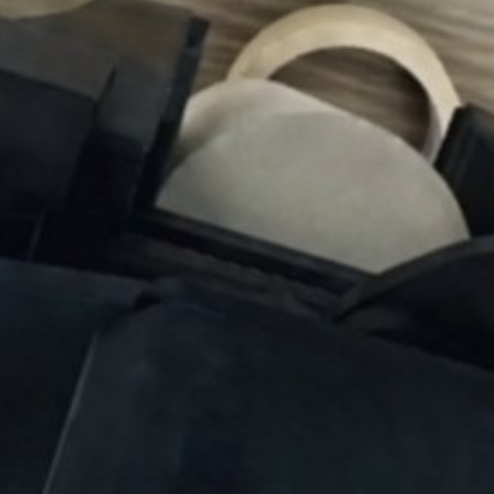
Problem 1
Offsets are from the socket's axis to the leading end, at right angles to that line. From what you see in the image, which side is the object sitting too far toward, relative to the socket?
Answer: The left

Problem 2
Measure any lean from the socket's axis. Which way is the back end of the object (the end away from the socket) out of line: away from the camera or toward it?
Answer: Toward it

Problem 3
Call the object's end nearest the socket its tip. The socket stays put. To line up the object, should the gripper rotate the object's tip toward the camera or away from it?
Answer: Rotate the tip 13° toward the camera.

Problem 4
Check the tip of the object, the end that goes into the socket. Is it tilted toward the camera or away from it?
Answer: Away from it

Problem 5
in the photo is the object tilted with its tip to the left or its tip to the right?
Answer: left

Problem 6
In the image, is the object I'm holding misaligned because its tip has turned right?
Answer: No

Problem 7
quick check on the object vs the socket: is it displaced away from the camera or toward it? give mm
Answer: away from the camera, 0.9 mm
